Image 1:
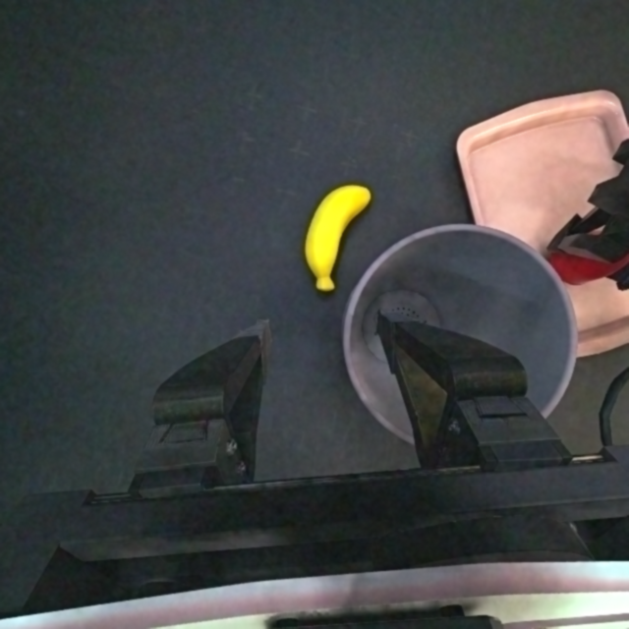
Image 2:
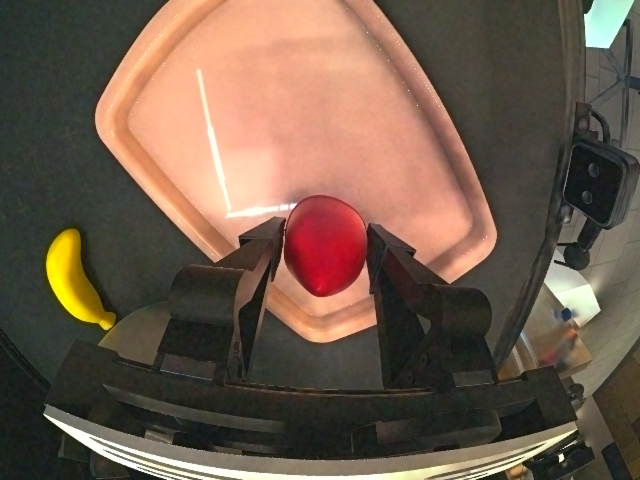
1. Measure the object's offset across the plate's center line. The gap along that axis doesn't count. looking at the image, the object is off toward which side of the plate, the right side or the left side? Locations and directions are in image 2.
the right side

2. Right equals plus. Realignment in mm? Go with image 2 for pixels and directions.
-8.9 mm

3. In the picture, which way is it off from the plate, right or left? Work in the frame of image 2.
right

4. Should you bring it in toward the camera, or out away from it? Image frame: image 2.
In toward the camera

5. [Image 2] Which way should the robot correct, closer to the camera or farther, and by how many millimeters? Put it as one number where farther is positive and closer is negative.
-30.2 mm

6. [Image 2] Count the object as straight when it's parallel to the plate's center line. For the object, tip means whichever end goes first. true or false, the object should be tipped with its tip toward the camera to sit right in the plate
true
